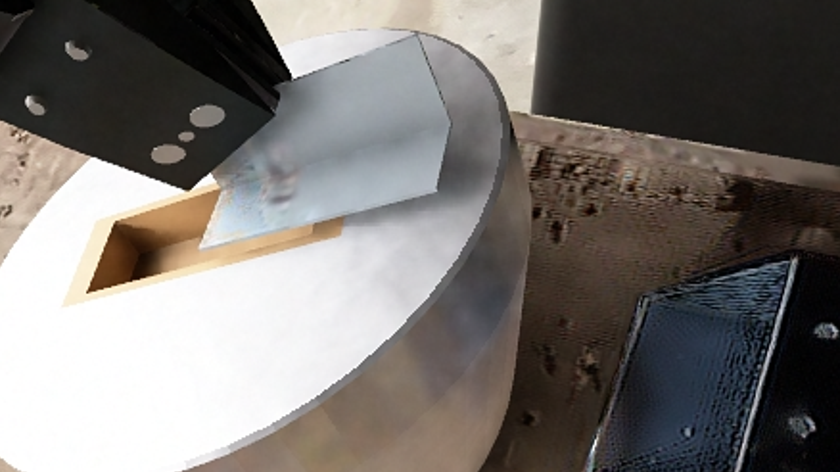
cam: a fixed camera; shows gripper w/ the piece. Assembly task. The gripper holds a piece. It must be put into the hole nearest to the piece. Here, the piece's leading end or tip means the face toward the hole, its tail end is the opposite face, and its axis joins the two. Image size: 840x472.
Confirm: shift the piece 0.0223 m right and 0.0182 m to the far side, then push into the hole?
Not yet. That move goes the wrong way. Twist the piece 4° counterclockwise, as seen from its tail end. Move the piece 0.0223 m left and 0.0182 m to the far side. Then slide it straight in.
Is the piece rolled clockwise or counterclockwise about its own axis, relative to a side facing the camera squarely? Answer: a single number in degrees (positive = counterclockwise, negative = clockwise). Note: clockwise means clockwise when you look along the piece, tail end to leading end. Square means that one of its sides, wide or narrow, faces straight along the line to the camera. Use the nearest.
-30
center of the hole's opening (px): [202, 227]
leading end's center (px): [319, 191]
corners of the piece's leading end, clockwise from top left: [224, 191], [452, 123], [437, 191], [200, 252]
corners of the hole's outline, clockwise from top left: [114, 221], [328, 154], [311, 234], [85, 294]
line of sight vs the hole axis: 60°
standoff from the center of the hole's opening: 0.0037 m
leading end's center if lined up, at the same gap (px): [193, 213]
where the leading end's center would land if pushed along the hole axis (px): [327, 207]
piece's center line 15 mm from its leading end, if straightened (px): [283, 122]
